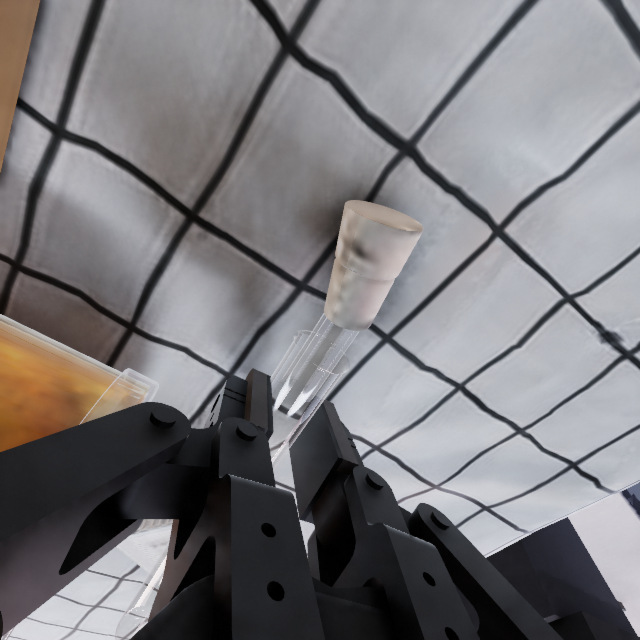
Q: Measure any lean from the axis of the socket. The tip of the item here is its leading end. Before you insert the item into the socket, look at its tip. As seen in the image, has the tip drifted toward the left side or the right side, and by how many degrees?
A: The right side, 13.1 degrees
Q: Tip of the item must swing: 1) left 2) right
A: 1
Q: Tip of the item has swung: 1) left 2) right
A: 2
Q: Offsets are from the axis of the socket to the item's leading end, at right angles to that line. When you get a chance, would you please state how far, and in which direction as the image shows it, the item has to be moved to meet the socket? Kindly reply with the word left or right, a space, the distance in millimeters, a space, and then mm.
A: right 0.8 mm
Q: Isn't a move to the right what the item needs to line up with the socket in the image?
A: Yes
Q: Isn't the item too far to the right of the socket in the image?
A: No
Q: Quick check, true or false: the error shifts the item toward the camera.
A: False
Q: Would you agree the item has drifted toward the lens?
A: No
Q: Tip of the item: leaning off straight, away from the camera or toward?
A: Away
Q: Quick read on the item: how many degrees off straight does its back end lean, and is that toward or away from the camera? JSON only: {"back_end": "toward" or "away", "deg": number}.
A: {"back_end": "toward", "deg": 9.2}
